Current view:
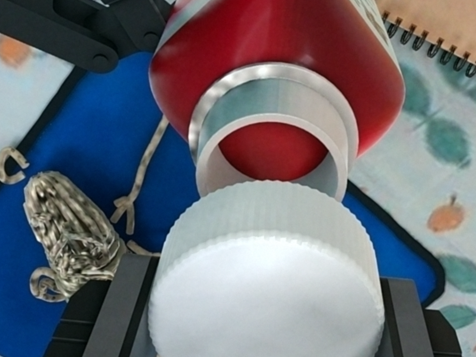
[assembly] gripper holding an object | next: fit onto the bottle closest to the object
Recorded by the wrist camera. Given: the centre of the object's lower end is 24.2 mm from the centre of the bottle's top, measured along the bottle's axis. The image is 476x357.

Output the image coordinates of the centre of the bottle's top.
[271, 181]
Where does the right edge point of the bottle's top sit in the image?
[347, 186]
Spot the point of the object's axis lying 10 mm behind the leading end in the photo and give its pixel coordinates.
[267, 306]
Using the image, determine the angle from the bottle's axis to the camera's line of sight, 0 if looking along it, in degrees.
33
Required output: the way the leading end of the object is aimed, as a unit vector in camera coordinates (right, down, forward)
[-0.01, -0.54, 0.84]
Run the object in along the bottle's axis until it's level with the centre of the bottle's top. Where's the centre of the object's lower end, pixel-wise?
[273, 200]
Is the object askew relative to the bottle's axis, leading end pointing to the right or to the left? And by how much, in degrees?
1 degree left
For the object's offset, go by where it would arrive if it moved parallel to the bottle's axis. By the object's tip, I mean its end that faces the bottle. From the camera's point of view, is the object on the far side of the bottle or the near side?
The far side
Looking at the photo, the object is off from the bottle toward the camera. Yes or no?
No
